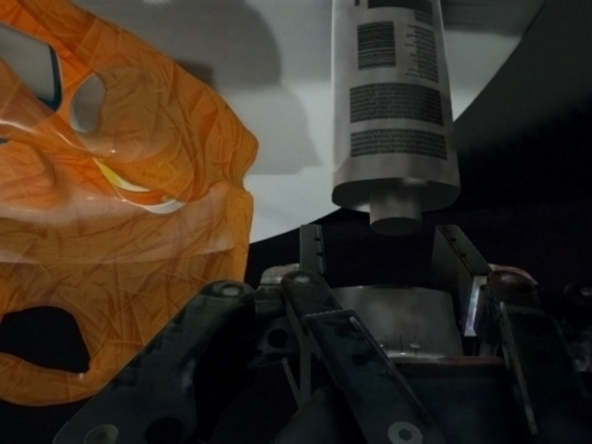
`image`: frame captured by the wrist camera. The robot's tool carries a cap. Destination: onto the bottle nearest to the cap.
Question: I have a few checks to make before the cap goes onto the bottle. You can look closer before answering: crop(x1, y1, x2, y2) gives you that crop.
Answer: crop(280, 160, 510, 390)
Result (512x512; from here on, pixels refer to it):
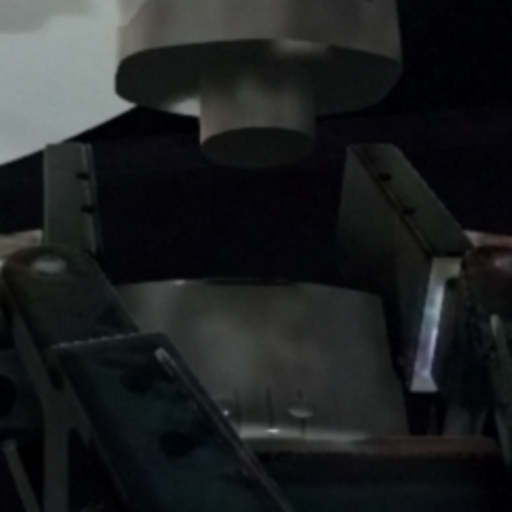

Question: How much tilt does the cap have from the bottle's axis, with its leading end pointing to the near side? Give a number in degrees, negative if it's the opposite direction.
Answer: -7

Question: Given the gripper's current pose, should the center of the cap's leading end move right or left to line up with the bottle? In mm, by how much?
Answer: right, 5.8 mm

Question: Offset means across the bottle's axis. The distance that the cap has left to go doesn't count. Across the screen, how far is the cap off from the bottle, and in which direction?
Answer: 5.8 mm to the left

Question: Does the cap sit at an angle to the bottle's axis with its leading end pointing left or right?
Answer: left

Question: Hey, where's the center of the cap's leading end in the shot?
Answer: (227, 315)

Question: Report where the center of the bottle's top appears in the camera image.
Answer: (258, 148)

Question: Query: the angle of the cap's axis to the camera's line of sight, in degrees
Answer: 70°

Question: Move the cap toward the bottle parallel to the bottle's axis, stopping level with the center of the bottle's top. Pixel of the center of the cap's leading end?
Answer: (221, 149)
